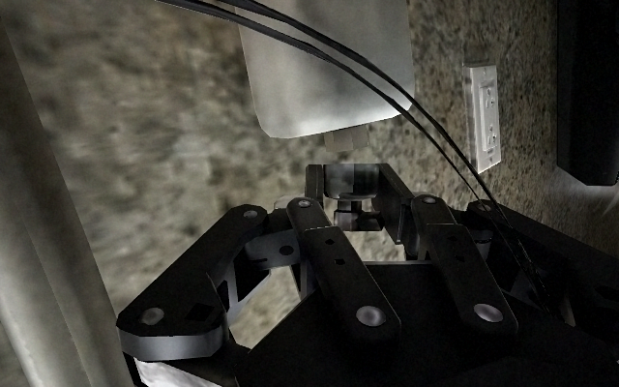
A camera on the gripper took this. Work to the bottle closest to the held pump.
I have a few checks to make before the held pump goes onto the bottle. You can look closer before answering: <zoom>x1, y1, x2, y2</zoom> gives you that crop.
<zoom>270, 110, 400, 240</zoom>
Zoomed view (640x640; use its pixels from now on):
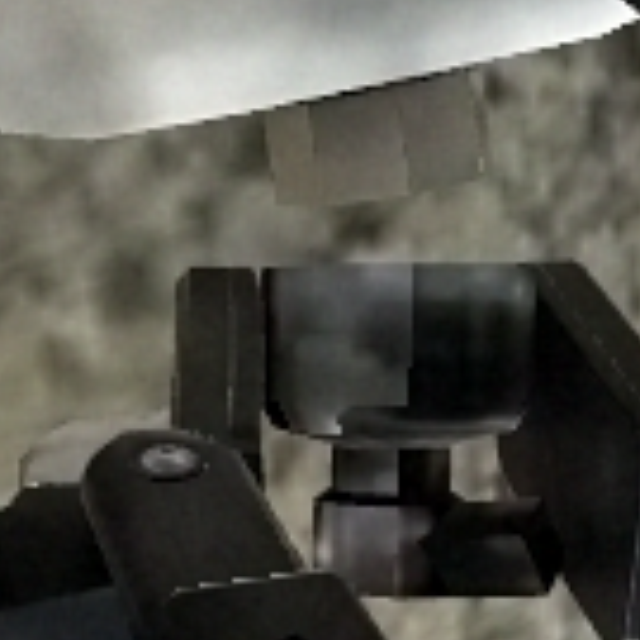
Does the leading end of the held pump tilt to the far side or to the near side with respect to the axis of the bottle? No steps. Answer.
Far side
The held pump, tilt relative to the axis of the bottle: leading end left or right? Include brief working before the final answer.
Leading end at (397, 262)
30 mm back along its center line: (386, 582)
If it were straight, that would be at (439, 567)
The difference has a component of 53.6 px left
At about 10.5 px/mm, that's 53.6 / 10.5 = 5.1 mm
Its tail end leans asin(5.1 / 30) = 10° that way, so its leading end points right
Final answer: Right
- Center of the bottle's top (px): (385, 186)
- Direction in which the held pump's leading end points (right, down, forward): [0.03, -1.00, -0.08]
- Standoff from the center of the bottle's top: 7.6 mm
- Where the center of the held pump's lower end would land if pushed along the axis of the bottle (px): (386, 180)
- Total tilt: 13 deg
